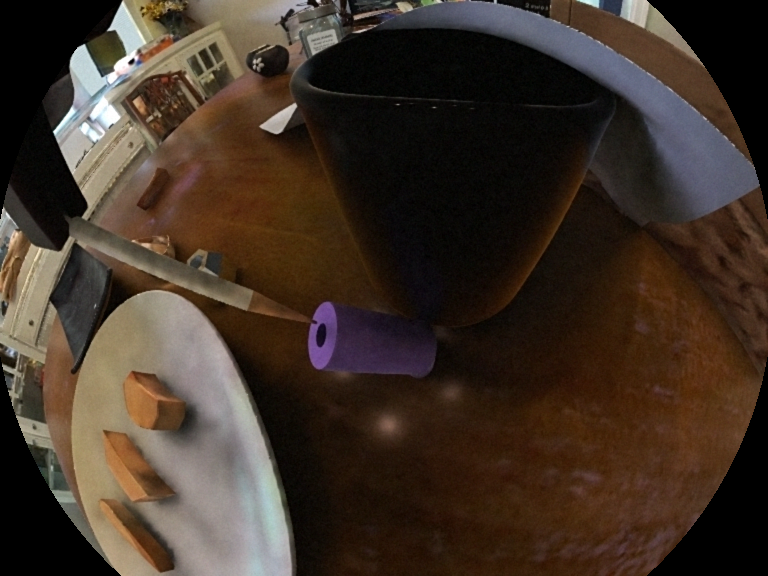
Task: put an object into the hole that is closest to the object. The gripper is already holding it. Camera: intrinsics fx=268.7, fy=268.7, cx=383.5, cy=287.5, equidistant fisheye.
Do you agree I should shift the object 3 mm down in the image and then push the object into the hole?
Not yet. Swing the object's rear end 7° down in the image, pivoting on its leading end. Then make that move, and slide it straight in.
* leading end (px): (316, 322)
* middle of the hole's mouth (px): (321, 335)
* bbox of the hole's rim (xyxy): [316, 323, 326, 347]
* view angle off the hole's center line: 66°
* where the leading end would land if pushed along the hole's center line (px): (322, 323)
